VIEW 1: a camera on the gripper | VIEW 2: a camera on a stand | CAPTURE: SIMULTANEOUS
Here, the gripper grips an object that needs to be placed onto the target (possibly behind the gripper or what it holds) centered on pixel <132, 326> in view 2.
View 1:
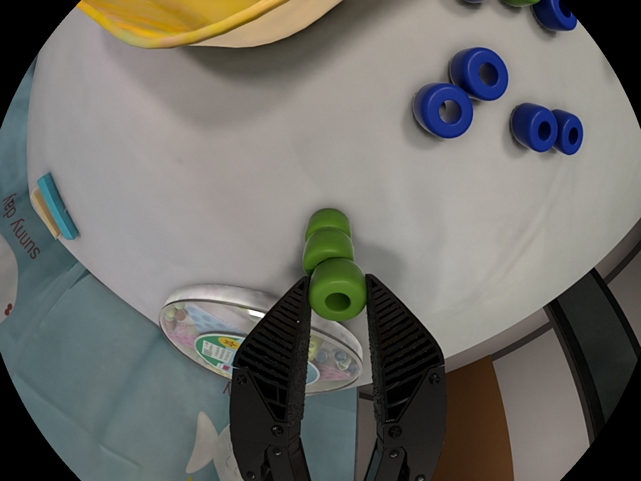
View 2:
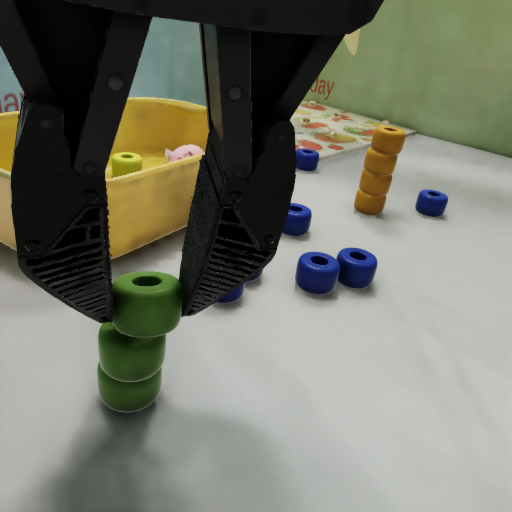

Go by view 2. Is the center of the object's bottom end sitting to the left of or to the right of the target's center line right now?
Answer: right
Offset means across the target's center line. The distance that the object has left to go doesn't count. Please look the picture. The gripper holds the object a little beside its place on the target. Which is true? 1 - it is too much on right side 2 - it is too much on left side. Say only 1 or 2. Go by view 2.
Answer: 1
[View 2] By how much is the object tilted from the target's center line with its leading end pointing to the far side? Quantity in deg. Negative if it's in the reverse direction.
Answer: -12
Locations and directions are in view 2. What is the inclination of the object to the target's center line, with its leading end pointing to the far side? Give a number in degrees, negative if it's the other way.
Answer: -12
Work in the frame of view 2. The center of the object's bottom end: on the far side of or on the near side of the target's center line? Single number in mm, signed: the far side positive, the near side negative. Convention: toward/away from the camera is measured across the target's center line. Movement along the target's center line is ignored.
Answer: -3.2
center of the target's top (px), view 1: (327, 268)
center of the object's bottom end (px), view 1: (338, 278)
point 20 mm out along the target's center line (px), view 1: (325, 299)
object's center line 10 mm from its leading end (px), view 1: (338, 290)
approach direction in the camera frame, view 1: [0.08, -0.62, 0.78]
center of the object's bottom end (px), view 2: (146, 324)
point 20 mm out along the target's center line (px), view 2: (132, 286)
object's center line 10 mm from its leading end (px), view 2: (146, 301)
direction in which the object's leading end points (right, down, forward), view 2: [-0.07, 0.95, 0.30]
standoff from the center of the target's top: 3.6 mm
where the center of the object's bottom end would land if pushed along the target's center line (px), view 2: (146, 331)
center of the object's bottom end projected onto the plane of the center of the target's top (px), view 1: (338, 273)
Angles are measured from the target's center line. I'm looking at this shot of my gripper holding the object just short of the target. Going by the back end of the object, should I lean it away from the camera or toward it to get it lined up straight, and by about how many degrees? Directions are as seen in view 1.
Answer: Away from the camera, 12°
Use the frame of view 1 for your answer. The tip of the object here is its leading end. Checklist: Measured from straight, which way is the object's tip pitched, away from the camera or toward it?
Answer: The tip is pitched 12° away from the camera.
